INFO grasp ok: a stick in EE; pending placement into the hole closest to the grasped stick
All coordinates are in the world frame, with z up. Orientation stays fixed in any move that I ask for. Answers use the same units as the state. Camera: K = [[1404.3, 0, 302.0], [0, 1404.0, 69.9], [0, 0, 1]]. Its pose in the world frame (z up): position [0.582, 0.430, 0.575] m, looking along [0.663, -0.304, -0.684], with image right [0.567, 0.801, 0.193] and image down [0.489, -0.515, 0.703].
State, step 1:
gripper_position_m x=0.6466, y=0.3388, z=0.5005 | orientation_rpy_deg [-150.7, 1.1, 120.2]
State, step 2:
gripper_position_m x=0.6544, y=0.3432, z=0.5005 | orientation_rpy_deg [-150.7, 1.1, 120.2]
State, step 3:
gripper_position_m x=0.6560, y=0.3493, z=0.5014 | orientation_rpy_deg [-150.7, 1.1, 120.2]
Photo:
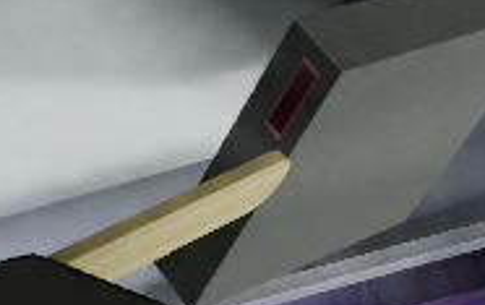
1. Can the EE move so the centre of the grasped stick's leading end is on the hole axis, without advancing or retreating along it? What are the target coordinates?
x=0.6517, y=0.3489, z=0.4944

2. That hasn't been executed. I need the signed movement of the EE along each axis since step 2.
x=0.0016, y=0.0061, z=0.0009

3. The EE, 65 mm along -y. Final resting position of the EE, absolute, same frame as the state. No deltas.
x=0.6560, y=0.2843, z=0.5014
